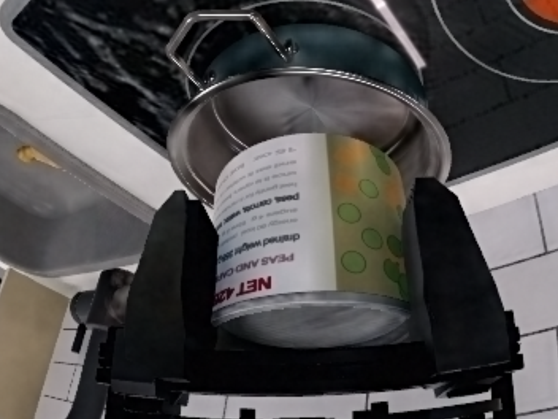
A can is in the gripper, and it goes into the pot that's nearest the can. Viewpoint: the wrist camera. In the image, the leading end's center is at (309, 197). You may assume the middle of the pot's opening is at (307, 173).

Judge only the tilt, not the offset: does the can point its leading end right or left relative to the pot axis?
left
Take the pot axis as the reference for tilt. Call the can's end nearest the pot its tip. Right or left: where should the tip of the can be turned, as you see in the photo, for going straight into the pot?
right
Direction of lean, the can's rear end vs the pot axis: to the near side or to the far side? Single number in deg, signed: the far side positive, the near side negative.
-5
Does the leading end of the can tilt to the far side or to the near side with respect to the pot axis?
far side
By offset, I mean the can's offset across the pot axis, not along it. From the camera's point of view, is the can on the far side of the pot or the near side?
The far side
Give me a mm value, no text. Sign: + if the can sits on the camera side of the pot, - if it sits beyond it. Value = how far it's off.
-4.9
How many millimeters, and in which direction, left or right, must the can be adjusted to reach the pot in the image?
1.4 mm, left
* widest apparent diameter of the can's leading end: 185 px
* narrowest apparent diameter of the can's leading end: 112 px
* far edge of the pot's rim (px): (302, 234)
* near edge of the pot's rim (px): (313, 77)
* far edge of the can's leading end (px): (305, 244)
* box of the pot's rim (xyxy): [176, 78, 441, 234]
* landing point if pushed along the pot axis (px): (310, 181)
